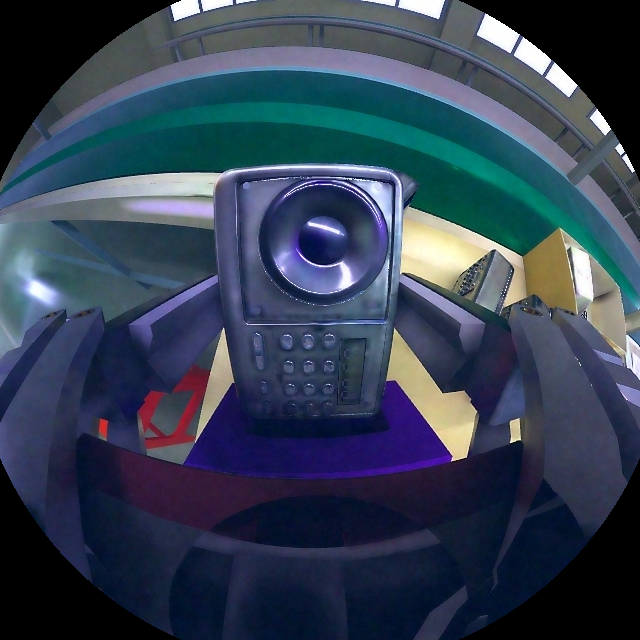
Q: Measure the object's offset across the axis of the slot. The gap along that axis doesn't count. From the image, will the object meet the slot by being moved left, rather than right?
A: No
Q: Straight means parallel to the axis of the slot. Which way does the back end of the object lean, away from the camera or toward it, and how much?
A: Toward the camera, 10 degrees.
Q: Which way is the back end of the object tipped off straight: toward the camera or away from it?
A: The back end is tipped toward the camera.
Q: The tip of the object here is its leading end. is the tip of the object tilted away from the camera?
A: yes
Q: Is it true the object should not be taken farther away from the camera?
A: Yes
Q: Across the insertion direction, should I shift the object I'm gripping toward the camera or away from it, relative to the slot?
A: I should shift it toward the camera.
